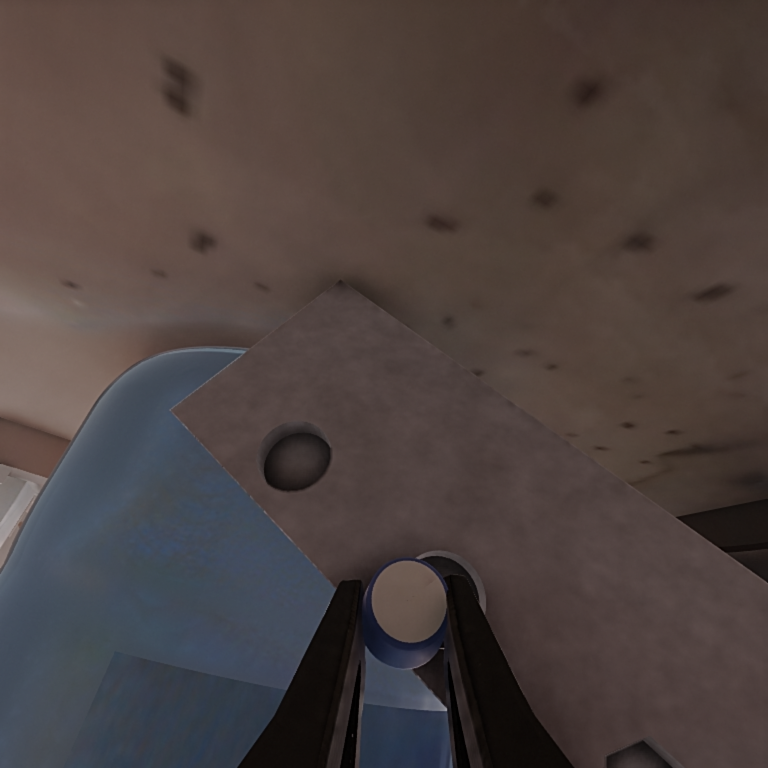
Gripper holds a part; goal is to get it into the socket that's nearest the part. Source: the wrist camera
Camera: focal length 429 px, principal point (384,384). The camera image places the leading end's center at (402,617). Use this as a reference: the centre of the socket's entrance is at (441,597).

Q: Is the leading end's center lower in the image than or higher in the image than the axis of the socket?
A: Lower
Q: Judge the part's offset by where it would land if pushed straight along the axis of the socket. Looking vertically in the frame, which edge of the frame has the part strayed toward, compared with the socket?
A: The bottom edge
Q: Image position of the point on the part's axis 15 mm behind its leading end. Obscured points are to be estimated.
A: (408,600)
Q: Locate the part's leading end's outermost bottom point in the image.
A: (404,669)
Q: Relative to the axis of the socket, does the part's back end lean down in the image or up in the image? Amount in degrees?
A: Up, 10°
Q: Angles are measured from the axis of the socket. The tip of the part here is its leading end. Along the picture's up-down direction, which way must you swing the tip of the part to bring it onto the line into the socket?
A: Upward
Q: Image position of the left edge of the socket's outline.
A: (397,597)
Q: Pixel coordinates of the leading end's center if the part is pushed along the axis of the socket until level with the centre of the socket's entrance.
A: (400,620)
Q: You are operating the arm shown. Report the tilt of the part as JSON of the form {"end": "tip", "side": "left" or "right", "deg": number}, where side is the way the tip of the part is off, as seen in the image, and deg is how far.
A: {"end": "tip", "side": "left", "deg": 4}
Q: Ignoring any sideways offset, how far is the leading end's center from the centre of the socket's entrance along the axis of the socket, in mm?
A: Hard to tell from nearly end-on: probably 11 to 25 mm. A look from the side would help.
